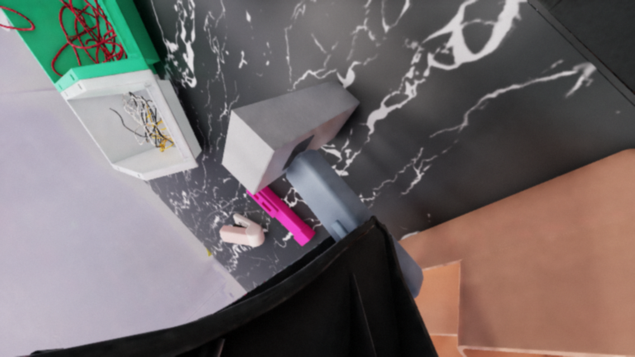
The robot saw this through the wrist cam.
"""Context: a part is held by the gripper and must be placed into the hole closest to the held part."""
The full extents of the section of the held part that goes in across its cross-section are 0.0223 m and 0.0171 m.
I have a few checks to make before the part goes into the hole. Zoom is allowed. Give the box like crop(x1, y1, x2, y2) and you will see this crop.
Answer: crop(250, 130, 380, 260)
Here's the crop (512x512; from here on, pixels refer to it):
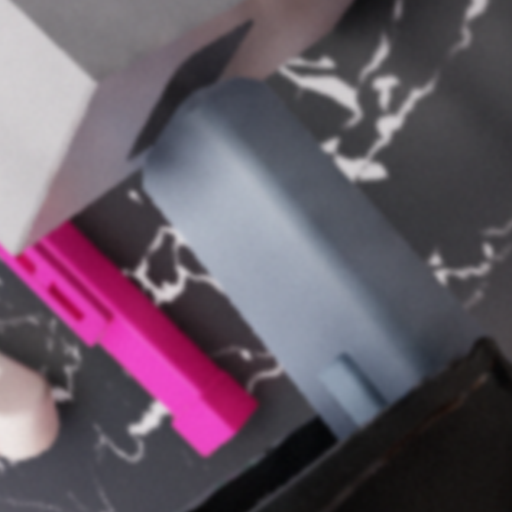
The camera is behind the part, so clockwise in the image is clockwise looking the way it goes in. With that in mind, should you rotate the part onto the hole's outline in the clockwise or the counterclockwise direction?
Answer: Rotate it in the counterclockwise direction.
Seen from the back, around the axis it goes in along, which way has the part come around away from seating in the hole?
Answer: Clockwise
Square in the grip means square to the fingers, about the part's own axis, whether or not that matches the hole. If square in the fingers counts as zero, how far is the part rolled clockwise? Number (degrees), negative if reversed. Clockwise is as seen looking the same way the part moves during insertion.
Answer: 1.7
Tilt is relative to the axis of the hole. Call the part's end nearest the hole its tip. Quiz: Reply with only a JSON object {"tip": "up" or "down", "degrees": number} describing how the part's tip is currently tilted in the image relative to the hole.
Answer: {"tip": "up", "degrees": 6.2}
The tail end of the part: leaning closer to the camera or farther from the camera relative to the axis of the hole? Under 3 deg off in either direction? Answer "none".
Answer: Closer
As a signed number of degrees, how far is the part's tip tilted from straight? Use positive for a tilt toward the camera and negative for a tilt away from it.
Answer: -6.7°
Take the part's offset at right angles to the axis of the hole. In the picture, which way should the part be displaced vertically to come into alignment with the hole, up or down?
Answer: Up
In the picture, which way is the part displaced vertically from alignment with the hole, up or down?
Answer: Down
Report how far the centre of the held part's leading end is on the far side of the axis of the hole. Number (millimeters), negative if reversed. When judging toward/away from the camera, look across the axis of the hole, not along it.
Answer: 10.1
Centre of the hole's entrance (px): (188, 91)
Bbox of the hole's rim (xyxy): [120, 13, 260, 168]
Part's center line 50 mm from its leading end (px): (401, 372)
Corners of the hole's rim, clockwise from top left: (180, 61), (260, 13), (195, 115), (120, 168)
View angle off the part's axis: 71.9 deg
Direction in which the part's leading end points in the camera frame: [-0.63, -0.75, 0.18]
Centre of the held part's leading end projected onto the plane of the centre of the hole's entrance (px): (186, 115)
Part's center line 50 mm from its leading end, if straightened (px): (424, 342)
